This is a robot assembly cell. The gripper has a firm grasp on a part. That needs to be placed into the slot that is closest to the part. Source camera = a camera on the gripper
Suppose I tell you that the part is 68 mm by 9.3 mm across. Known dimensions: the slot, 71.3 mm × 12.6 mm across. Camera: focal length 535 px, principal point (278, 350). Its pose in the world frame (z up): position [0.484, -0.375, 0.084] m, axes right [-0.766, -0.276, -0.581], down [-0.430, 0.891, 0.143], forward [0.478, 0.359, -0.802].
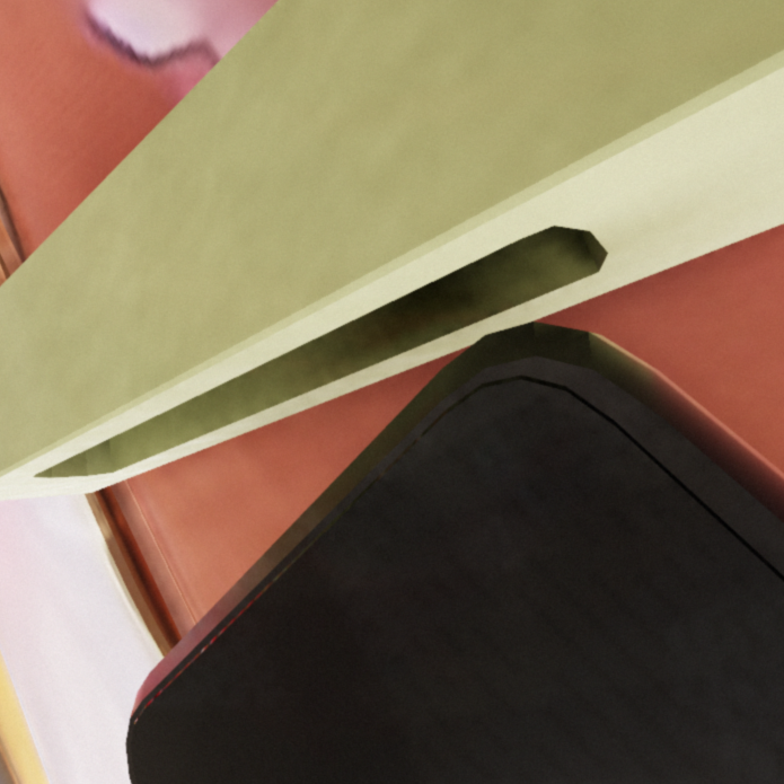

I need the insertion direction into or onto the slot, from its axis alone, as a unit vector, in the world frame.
[0.70, -0.66, -0.28]
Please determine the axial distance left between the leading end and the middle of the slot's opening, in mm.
15 mm
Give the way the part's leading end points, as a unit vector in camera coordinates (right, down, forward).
[-0.52, -0.70, 0.49]
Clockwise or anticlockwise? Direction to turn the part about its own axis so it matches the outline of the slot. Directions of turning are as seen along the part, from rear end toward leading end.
Clockwise
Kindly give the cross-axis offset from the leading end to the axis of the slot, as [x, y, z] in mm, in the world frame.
[0.9, 0.4, 1.3]
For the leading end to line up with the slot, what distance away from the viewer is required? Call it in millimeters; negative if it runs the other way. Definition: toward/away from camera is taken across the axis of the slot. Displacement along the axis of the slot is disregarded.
0
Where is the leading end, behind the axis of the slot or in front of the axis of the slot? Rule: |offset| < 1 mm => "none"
none
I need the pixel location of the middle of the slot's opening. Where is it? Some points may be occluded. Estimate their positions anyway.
(235, 403)
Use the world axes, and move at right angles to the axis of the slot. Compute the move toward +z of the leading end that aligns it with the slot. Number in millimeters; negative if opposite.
1
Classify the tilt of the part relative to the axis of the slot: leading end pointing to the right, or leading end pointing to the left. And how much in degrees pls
Left, 20°
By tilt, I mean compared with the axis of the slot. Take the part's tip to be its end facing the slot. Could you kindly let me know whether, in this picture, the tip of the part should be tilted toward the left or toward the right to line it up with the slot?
The tip should be tilted toward the right.
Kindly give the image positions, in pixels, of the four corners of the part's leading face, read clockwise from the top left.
(481, 316), (516, 324), (169, 671), (120, 696)
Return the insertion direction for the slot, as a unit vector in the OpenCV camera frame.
[-0.20, -0.93, 0.32]
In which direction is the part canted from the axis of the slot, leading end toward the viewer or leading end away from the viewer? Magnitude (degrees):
Away, 15°
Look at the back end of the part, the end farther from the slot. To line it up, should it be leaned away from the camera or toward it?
Away
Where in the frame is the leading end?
(277, 548)
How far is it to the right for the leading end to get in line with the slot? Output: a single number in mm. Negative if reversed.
-2
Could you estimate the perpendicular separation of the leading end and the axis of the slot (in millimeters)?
2 mm
